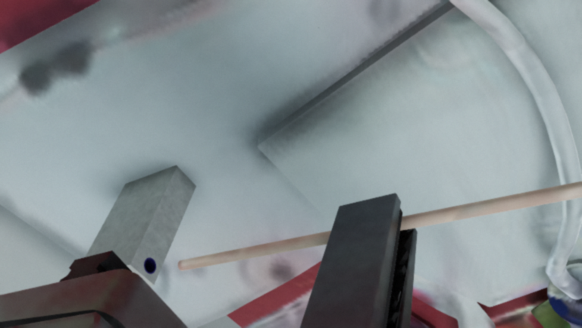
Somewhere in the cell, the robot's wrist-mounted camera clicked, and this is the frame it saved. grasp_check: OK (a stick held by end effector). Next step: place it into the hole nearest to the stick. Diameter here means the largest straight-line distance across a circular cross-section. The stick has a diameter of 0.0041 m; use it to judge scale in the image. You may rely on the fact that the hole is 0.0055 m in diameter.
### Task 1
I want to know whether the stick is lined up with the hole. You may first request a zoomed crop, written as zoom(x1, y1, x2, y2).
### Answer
zoom(120, 198, 250, 328)
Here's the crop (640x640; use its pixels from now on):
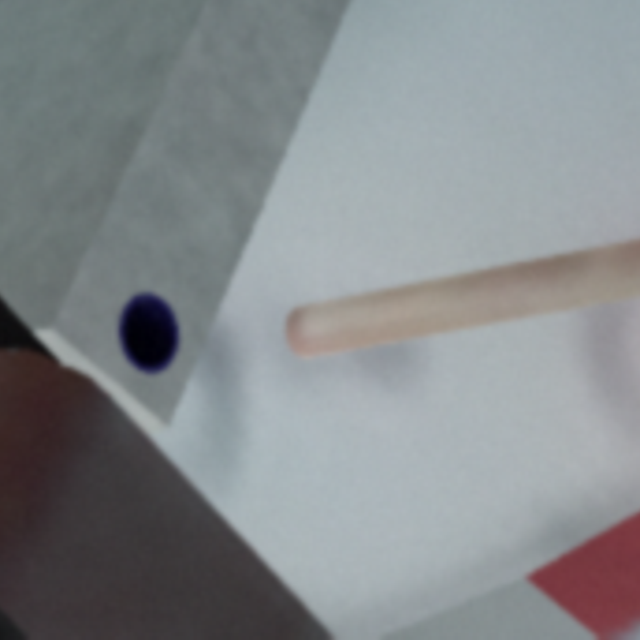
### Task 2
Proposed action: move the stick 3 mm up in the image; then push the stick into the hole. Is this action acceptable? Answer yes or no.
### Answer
Yes. It's already straight, so go ahead.
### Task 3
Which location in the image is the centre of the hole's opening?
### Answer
x=149, y=333
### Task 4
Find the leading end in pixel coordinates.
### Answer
x=299, y=332
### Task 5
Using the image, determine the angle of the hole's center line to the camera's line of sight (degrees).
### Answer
44°
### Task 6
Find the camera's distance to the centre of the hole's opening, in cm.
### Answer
23.7 cm
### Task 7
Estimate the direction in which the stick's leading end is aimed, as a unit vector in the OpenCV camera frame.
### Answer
[-0.83, 0.23, 0.50]
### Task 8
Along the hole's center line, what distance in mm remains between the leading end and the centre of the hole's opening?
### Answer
16 mm
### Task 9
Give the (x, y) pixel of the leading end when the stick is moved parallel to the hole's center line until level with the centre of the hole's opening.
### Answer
x=155, y=363
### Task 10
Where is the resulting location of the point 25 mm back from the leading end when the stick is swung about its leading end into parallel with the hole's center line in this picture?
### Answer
x=542, y=281
